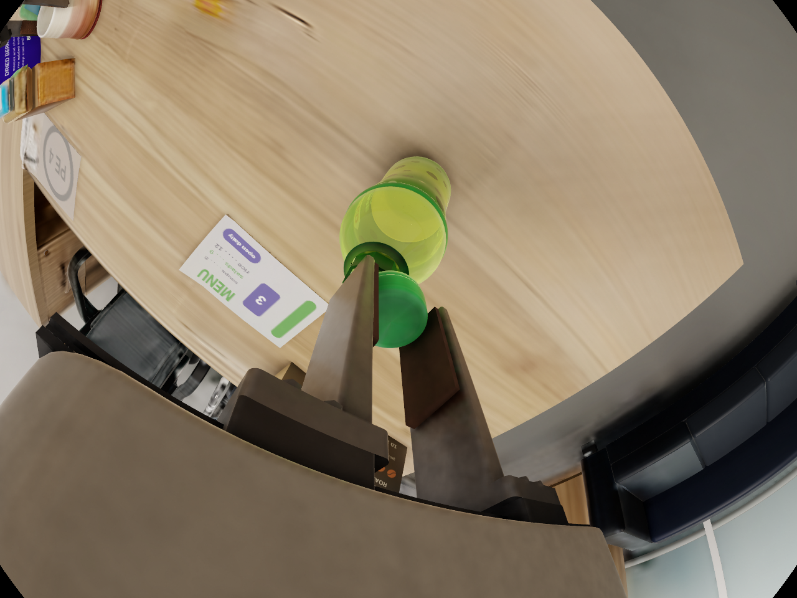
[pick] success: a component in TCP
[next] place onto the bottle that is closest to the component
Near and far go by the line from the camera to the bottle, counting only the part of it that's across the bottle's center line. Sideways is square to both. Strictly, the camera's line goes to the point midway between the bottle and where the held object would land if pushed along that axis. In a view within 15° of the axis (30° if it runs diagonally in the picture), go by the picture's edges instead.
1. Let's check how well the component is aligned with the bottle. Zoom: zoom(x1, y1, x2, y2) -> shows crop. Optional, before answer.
zoom(310, 180, 490, 360)
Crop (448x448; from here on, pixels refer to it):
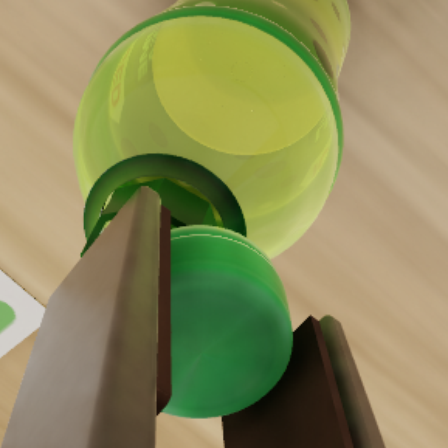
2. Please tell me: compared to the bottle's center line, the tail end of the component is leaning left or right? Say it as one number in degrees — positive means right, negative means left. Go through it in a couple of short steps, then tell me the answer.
Leading end at (197, 300)
10 mm back along its center line: (200, 333)
If it were straight, that would be at (186, 333)
The difference has a component of 12.9 px right
At about 6.18 px/mm, that's 12.9 / 6.18 = 2.1 mm
Its tail end leans asin(2.1 / 10) = 12° that way, so its leading end points left
Answer: 12
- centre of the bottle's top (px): (146, 266)
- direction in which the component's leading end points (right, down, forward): [-0.06, -0.53, 0.85]
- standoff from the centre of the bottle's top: 6.0 mm
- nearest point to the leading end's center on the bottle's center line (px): (137, 283)
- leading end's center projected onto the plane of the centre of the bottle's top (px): (203, 282)
